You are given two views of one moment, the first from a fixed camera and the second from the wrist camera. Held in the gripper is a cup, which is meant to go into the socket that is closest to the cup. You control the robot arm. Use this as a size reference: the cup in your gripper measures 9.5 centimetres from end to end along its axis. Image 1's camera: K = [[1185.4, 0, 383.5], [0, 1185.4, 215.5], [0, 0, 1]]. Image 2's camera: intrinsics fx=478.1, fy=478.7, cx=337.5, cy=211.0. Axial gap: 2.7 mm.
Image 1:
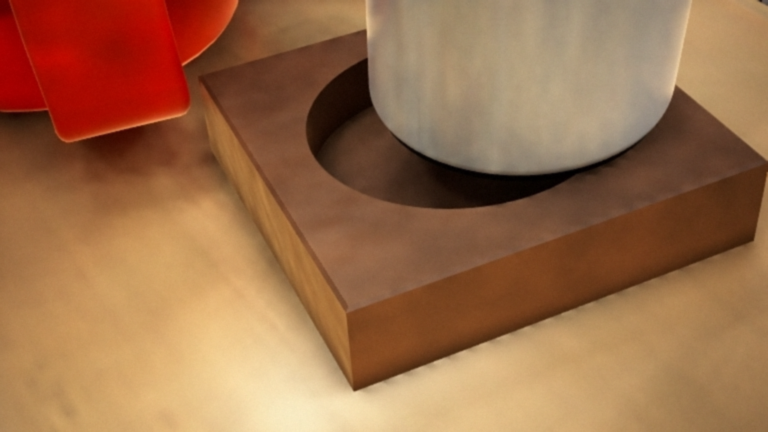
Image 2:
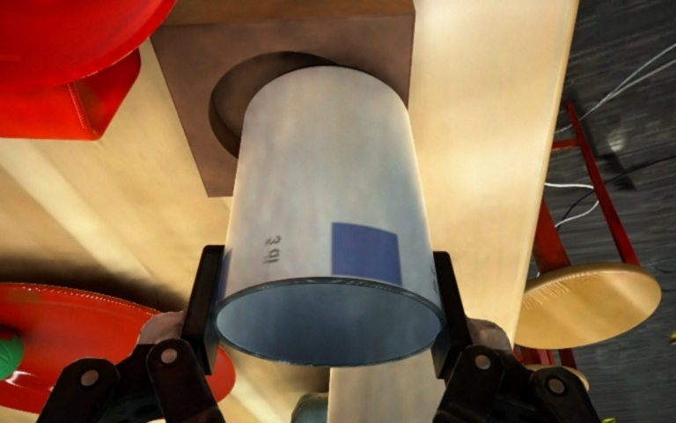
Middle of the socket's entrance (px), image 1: (459, 114)
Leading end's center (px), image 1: (519, 88)
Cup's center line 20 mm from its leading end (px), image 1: (524, 16)
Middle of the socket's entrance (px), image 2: (291, 120)
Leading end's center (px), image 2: (326, 125)
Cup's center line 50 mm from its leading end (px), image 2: (326, 219)
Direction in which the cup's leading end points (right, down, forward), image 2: [-0.01, -0.80, 0.60]
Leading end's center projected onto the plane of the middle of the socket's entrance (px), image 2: (326, 121)
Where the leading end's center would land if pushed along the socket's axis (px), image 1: (519, 98)
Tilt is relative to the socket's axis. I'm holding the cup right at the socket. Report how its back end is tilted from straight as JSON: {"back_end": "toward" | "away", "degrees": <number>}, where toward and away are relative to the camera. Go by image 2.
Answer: {"back_end": "away", "degrees": 4}
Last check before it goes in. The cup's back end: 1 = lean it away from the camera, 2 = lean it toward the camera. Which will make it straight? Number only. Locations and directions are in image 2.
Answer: 2
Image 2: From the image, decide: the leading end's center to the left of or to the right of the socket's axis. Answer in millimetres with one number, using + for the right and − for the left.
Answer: 15
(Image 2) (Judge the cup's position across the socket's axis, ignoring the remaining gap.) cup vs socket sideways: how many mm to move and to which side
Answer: 15 mm, left
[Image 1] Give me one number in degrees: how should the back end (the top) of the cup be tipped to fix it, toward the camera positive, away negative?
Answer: -4°
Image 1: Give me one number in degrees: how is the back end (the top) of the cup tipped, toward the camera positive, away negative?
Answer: +4°
